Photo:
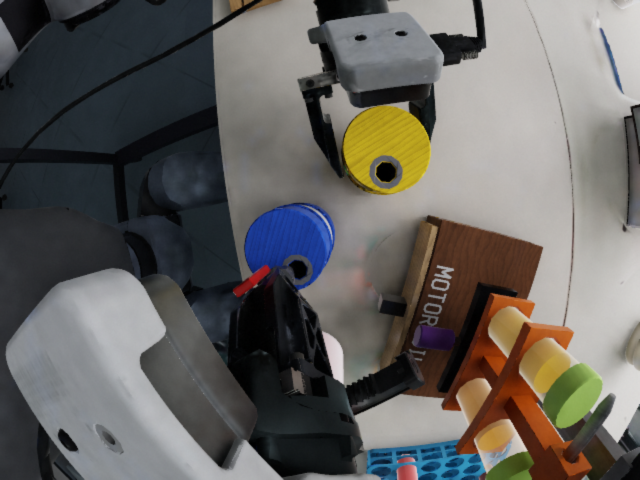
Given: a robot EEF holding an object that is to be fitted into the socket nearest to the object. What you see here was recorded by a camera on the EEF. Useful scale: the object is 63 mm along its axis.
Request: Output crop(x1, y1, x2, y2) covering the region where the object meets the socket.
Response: crop(240, 220, 340, 320)
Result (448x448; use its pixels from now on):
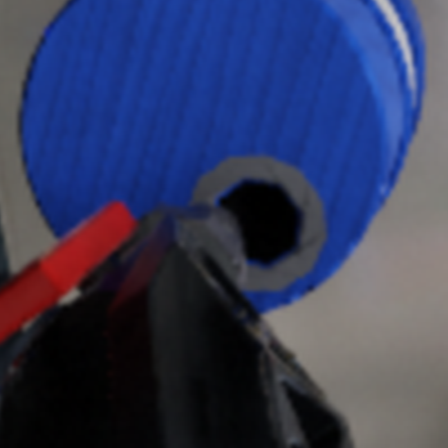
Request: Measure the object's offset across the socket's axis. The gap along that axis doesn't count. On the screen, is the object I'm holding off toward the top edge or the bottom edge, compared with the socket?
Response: bottom
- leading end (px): [212, 234]
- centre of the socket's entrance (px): [256, 224]
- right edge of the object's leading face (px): [244, 235]
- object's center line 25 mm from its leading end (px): [168, 283]
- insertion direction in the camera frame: [0.12, -0.17, 0.98]
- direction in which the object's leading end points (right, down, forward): [0.13, -0.17, 0.98]
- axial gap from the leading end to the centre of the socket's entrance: 1.0 mm
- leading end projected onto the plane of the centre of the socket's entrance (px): [213, 232]
